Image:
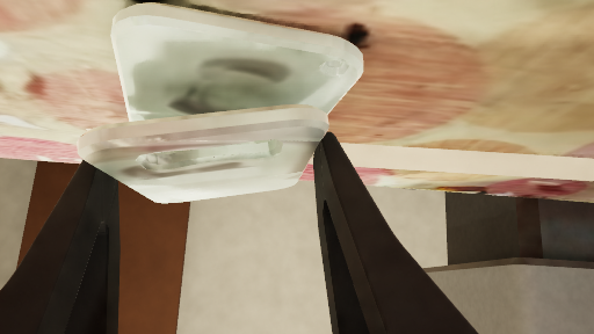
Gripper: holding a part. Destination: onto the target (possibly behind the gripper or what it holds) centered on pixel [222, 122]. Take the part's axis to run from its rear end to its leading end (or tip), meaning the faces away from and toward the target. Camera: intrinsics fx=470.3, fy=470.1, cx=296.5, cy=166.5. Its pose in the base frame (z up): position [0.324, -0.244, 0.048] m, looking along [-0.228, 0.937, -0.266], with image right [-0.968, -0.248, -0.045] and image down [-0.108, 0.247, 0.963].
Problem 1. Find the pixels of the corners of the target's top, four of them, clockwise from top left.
[98, 17], [377, 65], [281, 171], [135, 155]
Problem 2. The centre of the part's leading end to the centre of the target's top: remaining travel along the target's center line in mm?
8.4 mm
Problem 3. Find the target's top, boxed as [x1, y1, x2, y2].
[98, 17, 377, 171]
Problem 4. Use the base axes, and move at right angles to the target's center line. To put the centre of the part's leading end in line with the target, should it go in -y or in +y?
-y
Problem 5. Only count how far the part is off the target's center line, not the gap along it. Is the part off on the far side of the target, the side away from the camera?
Yes
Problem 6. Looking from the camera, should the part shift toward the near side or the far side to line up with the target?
Near side
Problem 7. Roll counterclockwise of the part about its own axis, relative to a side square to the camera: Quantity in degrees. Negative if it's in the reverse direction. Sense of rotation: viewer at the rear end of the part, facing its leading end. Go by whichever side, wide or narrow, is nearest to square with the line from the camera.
3
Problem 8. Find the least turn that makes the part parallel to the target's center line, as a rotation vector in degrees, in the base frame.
[2, 12, 0]
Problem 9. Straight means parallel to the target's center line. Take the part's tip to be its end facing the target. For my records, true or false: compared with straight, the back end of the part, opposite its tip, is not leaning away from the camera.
False
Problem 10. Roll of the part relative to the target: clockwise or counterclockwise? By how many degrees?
Counterclockwise, 9°
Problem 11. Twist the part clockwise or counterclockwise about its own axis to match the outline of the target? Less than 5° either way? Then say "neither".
Clockwise
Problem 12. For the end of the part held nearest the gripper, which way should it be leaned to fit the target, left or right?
left
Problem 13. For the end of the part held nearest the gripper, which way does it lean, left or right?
right
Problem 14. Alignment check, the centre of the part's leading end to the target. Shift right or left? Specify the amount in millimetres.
Right, 0.3 mm
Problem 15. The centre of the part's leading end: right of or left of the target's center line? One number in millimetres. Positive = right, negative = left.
-0.3
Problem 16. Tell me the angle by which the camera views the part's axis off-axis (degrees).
78°
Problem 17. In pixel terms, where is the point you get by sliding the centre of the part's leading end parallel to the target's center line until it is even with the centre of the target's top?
[220, 130]
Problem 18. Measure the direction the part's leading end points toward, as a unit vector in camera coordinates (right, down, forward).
[-0.14, -0.97, 0.18]
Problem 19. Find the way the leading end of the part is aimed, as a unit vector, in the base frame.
[0.20, -0.04, -0.98]
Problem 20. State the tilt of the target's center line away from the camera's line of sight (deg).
70°
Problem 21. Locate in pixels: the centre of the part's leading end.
[218, 159]
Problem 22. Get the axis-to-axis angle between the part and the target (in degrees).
12°
